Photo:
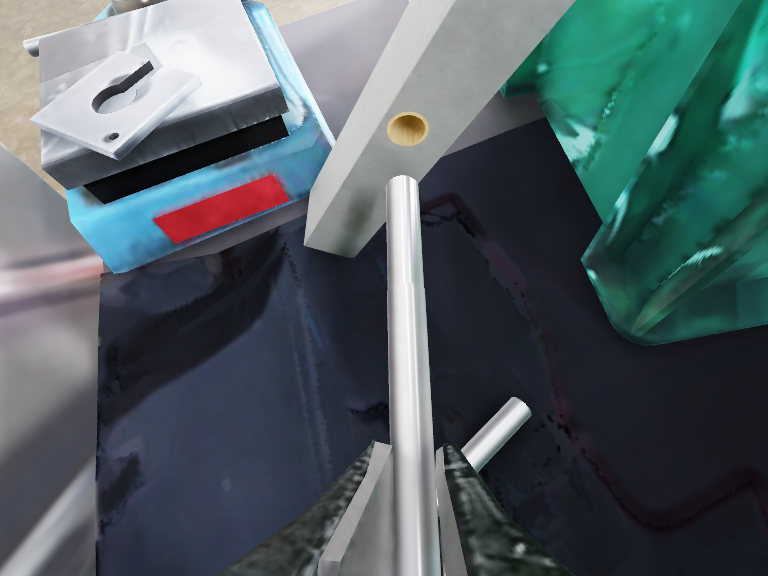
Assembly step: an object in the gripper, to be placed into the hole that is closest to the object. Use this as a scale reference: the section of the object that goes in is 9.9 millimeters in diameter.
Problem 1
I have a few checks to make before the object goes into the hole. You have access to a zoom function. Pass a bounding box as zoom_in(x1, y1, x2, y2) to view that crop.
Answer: zoom_in(300, 80, 510, 290)
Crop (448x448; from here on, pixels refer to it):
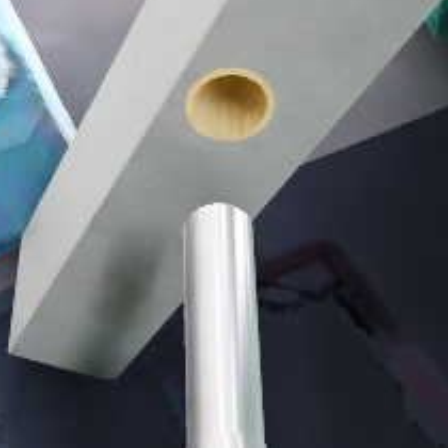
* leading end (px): [217, 222]
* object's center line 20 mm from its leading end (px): [222, 345]
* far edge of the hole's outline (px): [230, 135]
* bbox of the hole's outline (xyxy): [193, 74, 267, 135]
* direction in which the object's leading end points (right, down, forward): [-0.01, -0.93, 0.37]
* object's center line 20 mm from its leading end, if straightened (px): [219, 336]
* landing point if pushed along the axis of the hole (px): [215, 115]

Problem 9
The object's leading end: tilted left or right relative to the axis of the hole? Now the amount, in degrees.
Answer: 1° left

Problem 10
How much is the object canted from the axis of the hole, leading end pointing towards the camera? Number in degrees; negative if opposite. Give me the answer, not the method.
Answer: 6

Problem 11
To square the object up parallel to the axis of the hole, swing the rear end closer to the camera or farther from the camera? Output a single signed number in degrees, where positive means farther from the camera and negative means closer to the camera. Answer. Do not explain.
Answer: -6

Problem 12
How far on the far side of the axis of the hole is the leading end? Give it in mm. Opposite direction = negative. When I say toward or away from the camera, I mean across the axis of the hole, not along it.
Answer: 1.7
